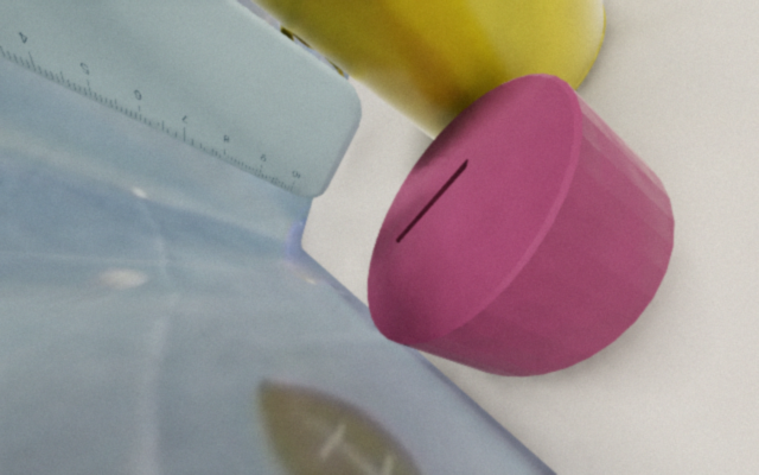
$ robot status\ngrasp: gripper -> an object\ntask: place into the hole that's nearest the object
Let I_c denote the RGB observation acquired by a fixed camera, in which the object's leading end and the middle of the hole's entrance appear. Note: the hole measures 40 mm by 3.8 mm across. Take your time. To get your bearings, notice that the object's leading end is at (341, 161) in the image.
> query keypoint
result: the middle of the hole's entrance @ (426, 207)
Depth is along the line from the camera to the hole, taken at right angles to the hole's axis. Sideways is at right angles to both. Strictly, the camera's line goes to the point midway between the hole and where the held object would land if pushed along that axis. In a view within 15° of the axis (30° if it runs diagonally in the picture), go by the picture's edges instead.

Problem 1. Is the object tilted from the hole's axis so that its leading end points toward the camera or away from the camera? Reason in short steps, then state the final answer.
Leading end at (341, 161)
50 mm back along its center line: (135, 46)
If it were straight, that would be at (146, 50)
The difference has a component of 12.7 px toward the camera
At about 4.28 px/mm, that's 12.7 / 4.28 = 3.0 mm
Its back end leans asin(3.0 / 50) = 3° that way, so its leading end points away from the camera
=> Away

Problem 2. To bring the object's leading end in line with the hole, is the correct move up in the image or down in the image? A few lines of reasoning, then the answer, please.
Leading end at (341, 161), hole at (426, 207)
Gap along the axis ≈ 33.1 mm
Pushed straight in, it lands at (428, 211)
Its miss has a component of 2.0 px down in the image
Scale that way ≈ 2.93 px/mm
Offset = 2.0 / 2.93 = 0.7 mm
=> Up
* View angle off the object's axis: 87°
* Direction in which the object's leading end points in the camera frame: [0.85, 0.39, 0.34]
